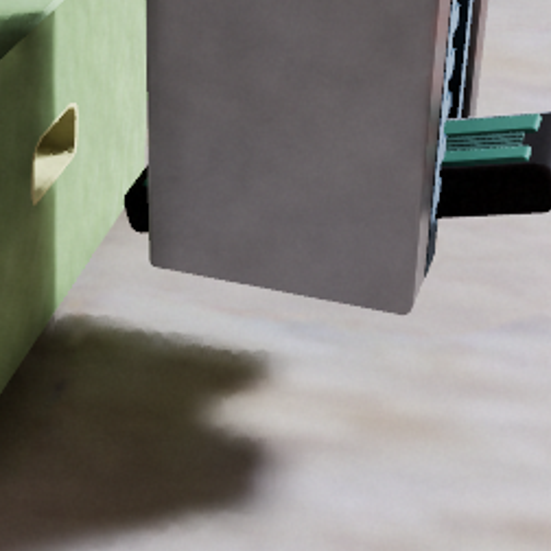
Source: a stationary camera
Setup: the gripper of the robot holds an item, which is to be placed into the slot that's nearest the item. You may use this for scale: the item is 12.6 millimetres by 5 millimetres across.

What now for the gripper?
Swing the item's tail end 11 deg toward the bottom of the picture and 12 deg further from the camera, pivoting on its leading end. Turn it 5 deg clockwise, as seen from its tail end. Move the item 2.5 mm toward the top of the picture and 0.9 mm nearer to the camera. Then slide it straight in.
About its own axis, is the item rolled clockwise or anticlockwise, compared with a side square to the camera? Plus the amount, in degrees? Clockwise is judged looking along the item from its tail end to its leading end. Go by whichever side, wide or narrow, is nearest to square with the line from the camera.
26 deg anticlockwise
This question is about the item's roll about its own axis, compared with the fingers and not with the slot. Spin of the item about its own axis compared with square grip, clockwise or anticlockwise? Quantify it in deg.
1 deg anticlockwise
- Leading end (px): (145, 186)
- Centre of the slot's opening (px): (55, 149)
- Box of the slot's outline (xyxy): [34, 107, 75, 199]
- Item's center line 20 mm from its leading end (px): (340, 174)
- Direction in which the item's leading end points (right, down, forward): [-0.89, 0.07, 0.46]
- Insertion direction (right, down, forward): [-0.95, -0.13, 0.27]
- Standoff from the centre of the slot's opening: 9.4 mm
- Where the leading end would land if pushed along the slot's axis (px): (55, 174)
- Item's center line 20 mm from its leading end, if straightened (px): (347, 214)
